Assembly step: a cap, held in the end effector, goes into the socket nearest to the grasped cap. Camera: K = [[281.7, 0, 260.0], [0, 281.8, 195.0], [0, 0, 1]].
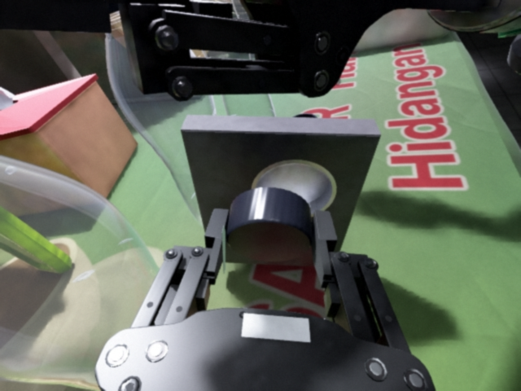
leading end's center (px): (270,212)
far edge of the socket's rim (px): (292,217)
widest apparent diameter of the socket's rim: 77 px
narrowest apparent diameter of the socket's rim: 54 px
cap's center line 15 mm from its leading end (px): (268,238)
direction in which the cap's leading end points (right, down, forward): [0.07, -0.79, 0.61]
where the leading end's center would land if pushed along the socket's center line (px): (271,178)
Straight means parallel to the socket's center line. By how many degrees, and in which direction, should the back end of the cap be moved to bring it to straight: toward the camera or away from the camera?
7°, toward the camera
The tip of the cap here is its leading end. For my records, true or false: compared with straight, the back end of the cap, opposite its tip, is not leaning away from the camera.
False
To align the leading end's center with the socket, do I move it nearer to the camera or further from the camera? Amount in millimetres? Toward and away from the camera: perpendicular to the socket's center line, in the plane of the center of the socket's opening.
further, 12.2 mm
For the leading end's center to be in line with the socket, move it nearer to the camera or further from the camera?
further
